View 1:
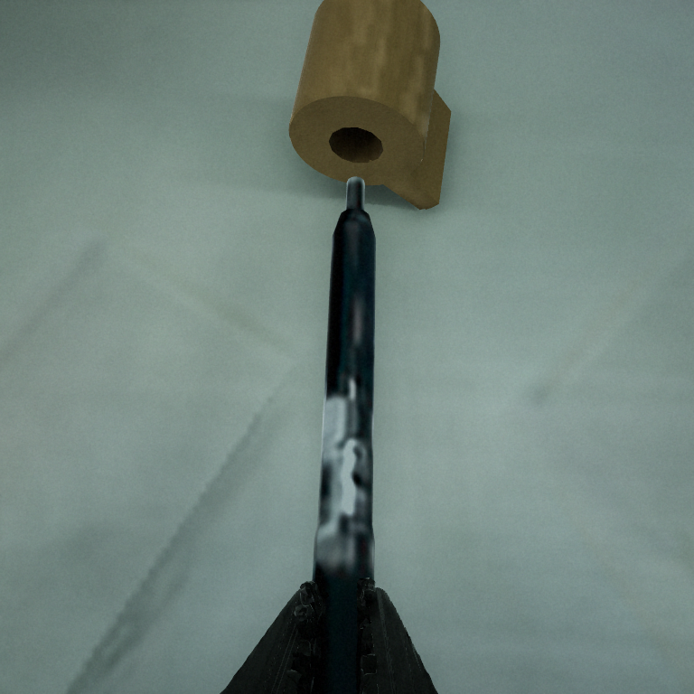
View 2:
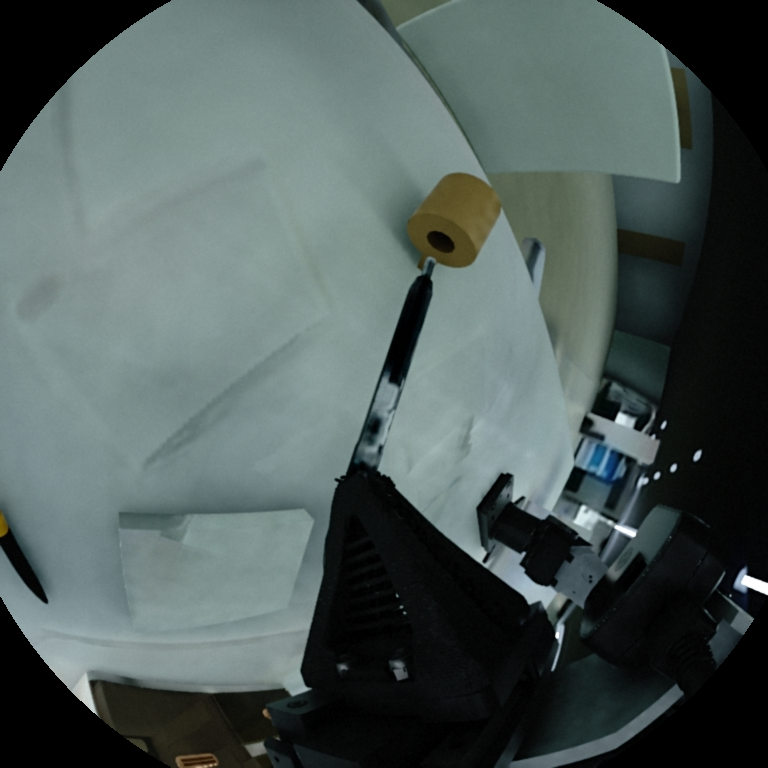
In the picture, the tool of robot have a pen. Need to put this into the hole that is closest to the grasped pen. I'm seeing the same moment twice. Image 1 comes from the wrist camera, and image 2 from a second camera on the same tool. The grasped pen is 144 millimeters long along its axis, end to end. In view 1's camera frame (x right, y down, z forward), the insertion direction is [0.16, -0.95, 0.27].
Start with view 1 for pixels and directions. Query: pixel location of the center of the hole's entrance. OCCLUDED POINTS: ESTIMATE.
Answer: (355, 146)
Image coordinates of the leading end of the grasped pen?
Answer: (355, 182)
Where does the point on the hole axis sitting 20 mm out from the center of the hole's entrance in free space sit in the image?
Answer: (343, 213)
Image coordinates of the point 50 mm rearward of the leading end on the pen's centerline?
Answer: (350, 361)
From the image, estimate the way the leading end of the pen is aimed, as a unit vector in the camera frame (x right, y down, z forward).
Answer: [0.03, -0.90, 0.43]
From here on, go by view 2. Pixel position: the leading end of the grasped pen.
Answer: (431, 260)
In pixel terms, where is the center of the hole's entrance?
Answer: (440, 242)
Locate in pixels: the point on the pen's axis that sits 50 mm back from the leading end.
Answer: (397, 362)
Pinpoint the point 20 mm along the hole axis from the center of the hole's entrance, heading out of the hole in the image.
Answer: (420, 272)
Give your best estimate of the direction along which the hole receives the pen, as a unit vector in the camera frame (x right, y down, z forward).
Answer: [0.51, -0.85, 0.13]
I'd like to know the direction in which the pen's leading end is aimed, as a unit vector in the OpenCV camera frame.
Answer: [0.31, -0.94, 0.15]
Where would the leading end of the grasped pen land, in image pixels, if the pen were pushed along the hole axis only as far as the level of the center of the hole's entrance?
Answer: (440, 244)
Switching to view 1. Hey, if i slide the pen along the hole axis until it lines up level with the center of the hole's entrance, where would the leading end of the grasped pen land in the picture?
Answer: (362, 148)
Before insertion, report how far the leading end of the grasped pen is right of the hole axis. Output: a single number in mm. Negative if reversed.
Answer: 1.7
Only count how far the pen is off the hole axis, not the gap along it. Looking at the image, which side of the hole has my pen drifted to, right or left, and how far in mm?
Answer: Right, 1.7 mm
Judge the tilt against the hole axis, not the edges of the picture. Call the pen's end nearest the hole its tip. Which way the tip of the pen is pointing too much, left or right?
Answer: It points too much to the left.
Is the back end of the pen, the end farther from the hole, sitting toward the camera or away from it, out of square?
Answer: Toward the camera
